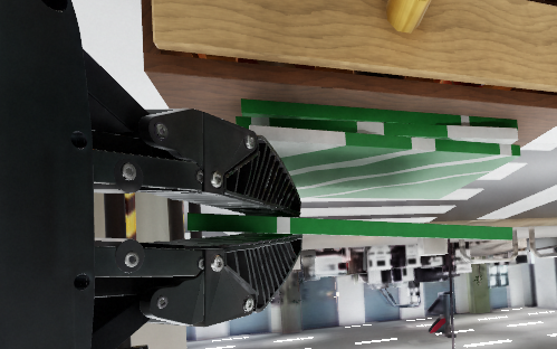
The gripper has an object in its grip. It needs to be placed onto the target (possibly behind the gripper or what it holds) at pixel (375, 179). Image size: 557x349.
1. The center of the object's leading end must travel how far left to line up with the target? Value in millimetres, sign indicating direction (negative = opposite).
-17.8

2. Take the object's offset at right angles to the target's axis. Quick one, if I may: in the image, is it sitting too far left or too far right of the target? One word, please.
left

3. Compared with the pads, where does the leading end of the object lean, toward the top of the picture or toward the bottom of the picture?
up

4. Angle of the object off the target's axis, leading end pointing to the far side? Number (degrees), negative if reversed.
-8

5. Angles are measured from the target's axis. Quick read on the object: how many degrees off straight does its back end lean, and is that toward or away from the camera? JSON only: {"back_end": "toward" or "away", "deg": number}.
{"back_end": "away", "deg": 8}

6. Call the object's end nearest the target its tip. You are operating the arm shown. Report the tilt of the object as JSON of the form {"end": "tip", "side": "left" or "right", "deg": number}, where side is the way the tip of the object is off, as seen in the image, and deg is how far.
{"end": "tip", "side": "right", "deg": 5}

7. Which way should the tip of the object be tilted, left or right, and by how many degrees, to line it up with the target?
Left, 5 degrees

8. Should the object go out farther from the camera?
Yes

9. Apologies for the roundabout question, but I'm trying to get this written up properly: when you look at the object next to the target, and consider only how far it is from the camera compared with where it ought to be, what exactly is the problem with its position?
It's too close to the camera

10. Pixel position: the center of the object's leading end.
(350, 222)

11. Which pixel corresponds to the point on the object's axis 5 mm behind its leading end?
(350, 230)

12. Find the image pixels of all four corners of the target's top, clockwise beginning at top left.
(248, 139), (522, 156), (440, 199), (255, 197)

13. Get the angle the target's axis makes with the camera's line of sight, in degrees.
75 deg

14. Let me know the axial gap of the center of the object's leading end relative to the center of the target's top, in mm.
32.4 mm

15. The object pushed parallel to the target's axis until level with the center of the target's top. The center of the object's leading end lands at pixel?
(346, 169)

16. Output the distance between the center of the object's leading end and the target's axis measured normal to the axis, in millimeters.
30.2 mm
